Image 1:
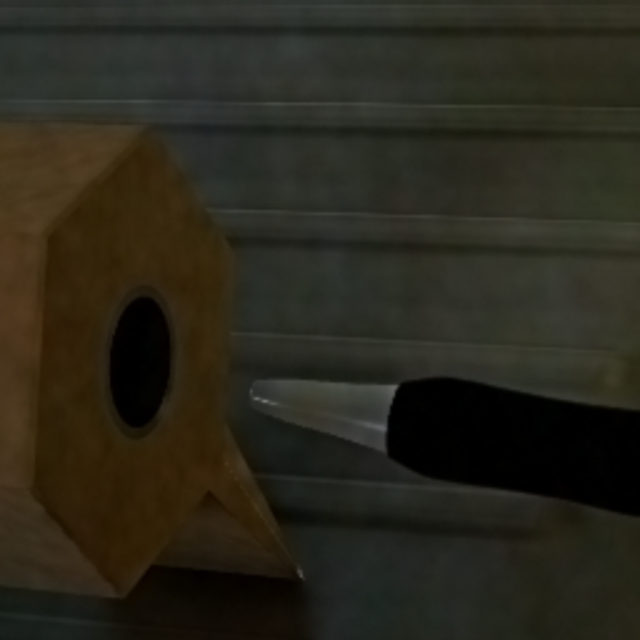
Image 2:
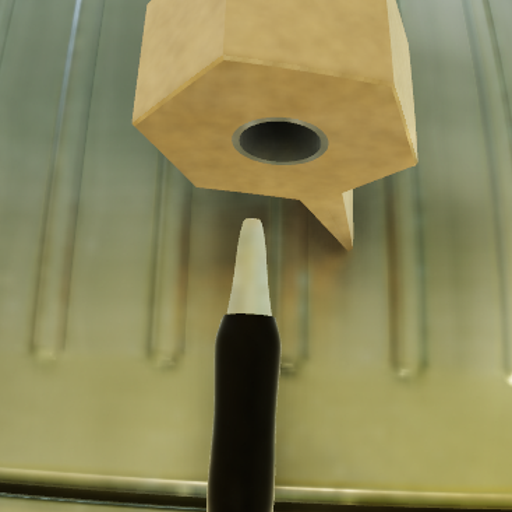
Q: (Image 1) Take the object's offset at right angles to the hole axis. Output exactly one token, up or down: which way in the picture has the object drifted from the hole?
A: down

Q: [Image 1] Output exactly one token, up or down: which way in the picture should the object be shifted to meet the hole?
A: up

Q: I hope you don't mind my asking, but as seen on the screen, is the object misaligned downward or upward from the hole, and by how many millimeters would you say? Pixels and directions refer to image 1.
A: Downward, 3 mm

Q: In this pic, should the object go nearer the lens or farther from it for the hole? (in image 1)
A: Farther

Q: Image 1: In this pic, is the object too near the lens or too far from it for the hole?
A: Too near

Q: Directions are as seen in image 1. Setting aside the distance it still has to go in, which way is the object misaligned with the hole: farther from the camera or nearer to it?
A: Nearer

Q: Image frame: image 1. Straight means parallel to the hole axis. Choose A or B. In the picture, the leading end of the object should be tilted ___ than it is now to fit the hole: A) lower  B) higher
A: A

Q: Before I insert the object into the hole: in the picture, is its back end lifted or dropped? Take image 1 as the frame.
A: Dropped

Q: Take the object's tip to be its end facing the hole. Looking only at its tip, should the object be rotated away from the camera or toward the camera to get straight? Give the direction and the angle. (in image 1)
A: Away from the camera, 6.6°

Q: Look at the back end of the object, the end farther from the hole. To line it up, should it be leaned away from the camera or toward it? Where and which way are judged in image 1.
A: Toward it
